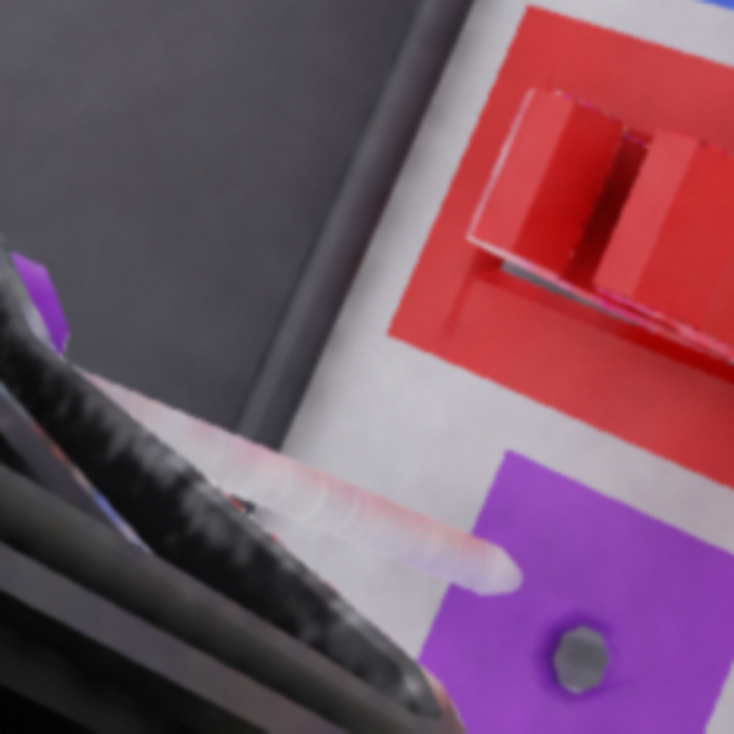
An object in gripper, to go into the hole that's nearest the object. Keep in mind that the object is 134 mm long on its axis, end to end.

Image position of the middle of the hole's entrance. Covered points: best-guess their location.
(570, 657)
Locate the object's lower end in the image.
(512, 579)
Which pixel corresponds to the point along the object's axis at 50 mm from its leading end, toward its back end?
(167, 437)
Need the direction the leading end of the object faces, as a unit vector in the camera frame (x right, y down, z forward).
[0.70, 0.37, 0.61]
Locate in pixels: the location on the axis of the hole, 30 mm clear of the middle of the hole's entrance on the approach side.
(418, 617)
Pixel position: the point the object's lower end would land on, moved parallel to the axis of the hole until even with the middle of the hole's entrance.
(593, 604)
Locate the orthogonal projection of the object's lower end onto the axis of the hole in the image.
(487, 635)
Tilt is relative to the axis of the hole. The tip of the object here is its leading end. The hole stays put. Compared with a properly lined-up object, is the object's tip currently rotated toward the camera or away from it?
The tip is rotated 8° toward the camera.
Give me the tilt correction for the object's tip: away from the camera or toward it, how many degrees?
Away from the camera, 8°
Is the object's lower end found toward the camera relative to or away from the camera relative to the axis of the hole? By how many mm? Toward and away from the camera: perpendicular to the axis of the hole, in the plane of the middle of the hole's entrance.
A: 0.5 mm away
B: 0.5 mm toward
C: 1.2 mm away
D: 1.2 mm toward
D
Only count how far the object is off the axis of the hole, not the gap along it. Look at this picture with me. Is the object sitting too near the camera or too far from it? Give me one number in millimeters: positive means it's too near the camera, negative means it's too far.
+1.2 mm
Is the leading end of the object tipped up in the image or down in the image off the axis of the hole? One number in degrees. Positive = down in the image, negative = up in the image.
4
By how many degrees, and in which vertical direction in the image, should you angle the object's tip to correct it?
4° up
